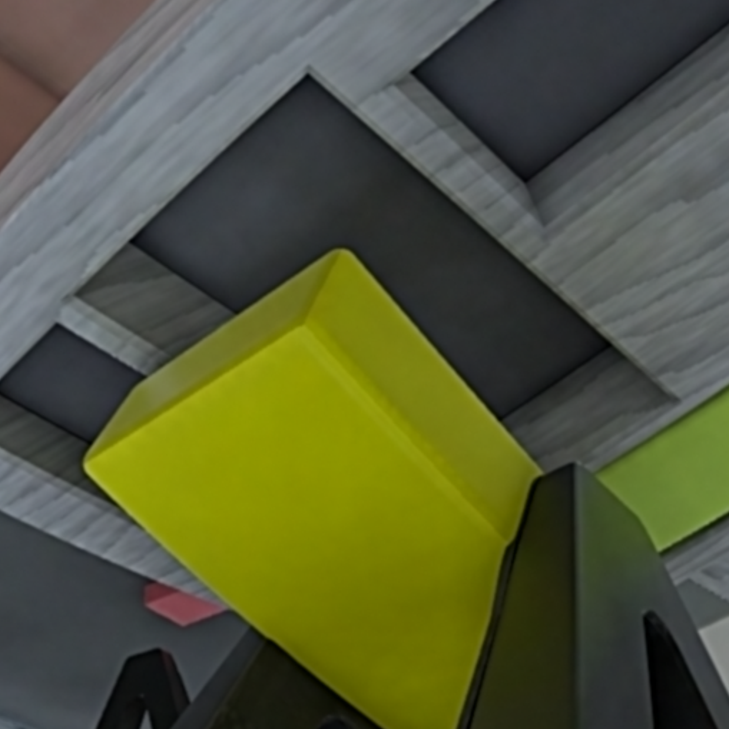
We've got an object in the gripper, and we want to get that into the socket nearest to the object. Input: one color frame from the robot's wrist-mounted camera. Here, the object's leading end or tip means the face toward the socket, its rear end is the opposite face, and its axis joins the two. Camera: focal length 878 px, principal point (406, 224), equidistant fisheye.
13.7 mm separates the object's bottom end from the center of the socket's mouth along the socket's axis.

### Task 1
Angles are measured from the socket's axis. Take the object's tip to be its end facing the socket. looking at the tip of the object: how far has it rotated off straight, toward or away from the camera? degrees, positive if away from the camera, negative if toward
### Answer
+14.9°

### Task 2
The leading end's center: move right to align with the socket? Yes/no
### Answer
Yes

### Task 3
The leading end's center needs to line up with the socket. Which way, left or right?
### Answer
Right

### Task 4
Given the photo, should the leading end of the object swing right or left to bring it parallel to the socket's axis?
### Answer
Left

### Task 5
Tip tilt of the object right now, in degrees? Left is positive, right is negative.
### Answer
-16.5°

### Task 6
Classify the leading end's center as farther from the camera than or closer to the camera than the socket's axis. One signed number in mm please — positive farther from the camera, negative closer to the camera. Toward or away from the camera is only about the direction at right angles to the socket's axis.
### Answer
10

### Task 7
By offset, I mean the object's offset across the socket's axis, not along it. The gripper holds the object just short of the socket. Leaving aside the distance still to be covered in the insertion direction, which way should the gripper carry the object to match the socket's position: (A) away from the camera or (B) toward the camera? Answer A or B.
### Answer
B

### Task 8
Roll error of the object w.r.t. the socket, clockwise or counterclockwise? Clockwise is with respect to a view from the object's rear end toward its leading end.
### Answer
Clockwise

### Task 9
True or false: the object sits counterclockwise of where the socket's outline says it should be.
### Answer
False.
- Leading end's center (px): (429, 528)
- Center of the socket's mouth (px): (411, 363)
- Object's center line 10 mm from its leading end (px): (412, 603)
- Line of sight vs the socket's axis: 47.2°
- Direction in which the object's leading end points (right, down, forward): [0.17, -0.42, 0.89]
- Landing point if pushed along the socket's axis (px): (408, 425)
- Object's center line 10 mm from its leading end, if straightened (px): (446, 615)
